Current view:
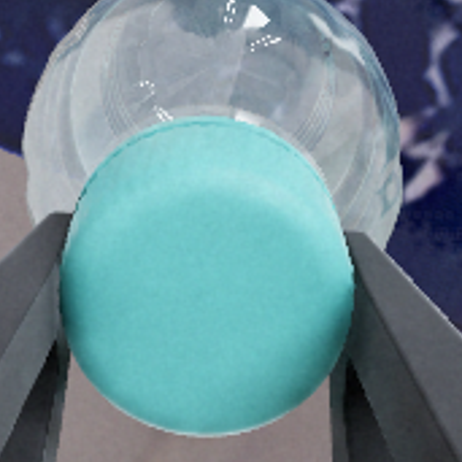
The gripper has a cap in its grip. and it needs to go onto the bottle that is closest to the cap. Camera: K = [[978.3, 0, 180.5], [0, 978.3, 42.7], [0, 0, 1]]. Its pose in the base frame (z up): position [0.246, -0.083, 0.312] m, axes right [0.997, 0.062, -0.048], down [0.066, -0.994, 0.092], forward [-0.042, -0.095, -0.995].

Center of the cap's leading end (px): (204, 243)

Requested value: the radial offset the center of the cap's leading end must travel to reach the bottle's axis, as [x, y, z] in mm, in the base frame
[0.0, 0.0, 0.0]

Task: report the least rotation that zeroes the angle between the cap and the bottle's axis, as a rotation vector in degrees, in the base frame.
[-6, -2, 0]
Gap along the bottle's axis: 1.9 mm
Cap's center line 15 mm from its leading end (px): (205, 303)
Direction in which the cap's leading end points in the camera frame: [0.02, -0.20, 0.98]
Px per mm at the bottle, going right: 8.4

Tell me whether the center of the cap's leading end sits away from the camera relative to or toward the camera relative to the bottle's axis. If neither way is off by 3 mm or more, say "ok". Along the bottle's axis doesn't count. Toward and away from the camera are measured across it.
ok
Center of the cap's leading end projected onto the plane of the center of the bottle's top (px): (205, 239)

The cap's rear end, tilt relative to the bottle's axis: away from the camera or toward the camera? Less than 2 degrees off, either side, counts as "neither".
Away

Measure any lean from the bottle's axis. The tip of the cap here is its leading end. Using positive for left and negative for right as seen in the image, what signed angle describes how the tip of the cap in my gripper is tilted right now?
2.3°

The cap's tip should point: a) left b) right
b
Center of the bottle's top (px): (205, 238)

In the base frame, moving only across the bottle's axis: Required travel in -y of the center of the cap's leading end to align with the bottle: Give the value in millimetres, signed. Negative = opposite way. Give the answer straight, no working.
0.0

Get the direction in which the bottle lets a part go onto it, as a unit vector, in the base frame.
[0.00, 0.00, -1.00]

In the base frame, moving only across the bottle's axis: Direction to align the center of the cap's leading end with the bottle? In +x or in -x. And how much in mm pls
0.0 mm
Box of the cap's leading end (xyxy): [71, 115, 338, 365]
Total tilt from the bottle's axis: 6.8 degrees
